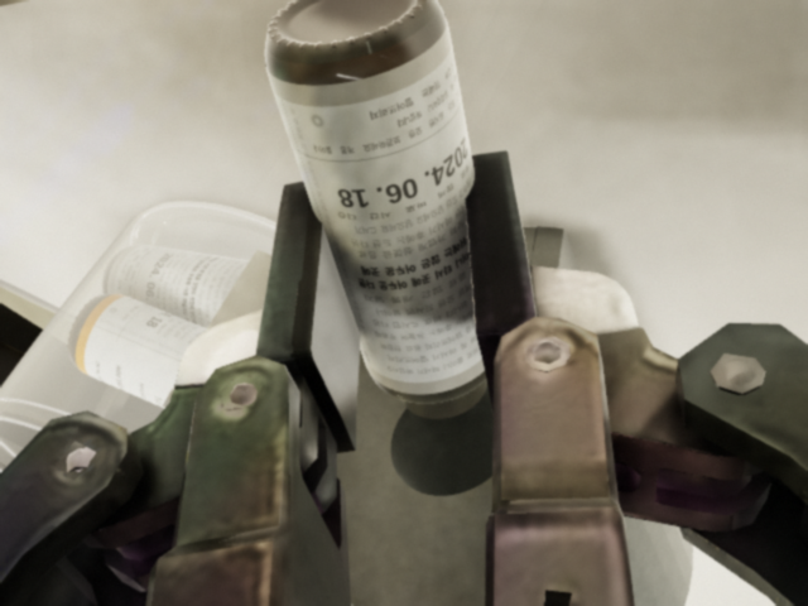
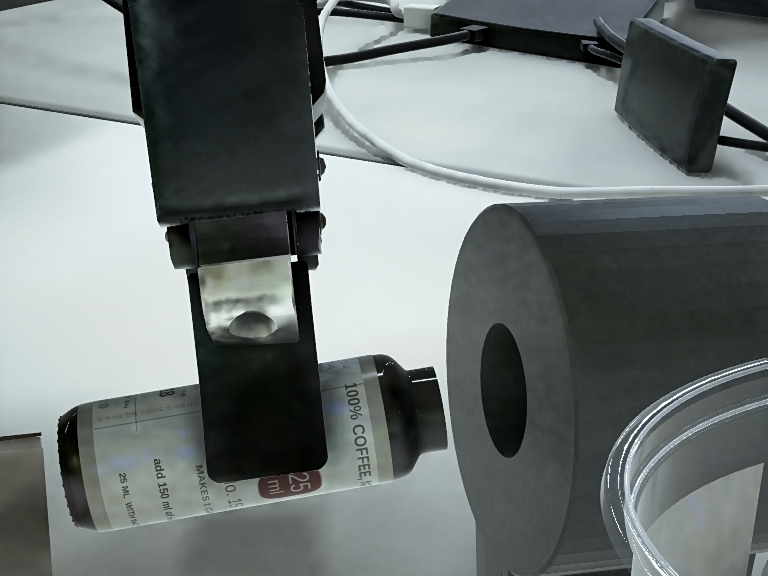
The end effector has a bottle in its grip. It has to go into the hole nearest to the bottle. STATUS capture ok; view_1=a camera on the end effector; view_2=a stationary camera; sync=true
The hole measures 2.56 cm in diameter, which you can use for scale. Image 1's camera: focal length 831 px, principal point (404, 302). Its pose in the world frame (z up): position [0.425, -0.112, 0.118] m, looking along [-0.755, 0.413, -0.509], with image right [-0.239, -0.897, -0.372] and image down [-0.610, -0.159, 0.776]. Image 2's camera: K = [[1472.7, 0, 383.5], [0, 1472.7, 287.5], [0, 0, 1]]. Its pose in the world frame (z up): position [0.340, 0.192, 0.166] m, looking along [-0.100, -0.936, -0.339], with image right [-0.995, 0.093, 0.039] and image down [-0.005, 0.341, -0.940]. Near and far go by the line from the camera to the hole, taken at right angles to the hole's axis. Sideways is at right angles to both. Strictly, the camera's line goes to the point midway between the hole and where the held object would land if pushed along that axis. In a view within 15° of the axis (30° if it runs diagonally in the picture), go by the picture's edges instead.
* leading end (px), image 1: (443, 384)
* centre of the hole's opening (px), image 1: (452, 433)
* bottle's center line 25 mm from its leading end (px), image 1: (416, 279)
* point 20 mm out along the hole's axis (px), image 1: (411, 373)
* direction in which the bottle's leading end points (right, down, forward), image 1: [0.20, 0.74, 0.65]
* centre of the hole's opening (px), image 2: (502, 390)
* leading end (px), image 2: (439, 407)
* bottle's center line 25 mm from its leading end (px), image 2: (308, 430)
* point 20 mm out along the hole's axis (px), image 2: (401, 398)
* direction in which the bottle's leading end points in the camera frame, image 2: [0.98, -0.16, 0.07]
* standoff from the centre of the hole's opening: 12 mm
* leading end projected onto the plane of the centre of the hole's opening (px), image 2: (498, 403)
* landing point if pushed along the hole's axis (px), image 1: (465, 419)
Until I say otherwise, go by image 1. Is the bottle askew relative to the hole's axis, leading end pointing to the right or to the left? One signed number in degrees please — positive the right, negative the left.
-13
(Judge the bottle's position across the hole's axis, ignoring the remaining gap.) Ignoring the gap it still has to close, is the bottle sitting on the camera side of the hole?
No
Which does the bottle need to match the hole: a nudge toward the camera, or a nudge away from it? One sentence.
It needs a nudge toward the camera.
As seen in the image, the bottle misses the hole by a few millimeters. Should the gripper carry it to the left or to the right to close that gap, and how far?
To the left, 3 mm
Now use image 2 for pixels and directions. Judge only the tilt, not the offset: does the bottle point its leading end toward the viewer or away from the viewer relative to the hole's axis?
toward
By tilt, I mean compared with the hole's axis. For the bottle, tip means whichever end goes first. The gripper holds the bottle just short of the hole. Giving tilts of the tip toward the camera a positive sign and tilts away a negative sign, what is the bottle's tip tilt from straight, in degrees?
+12°
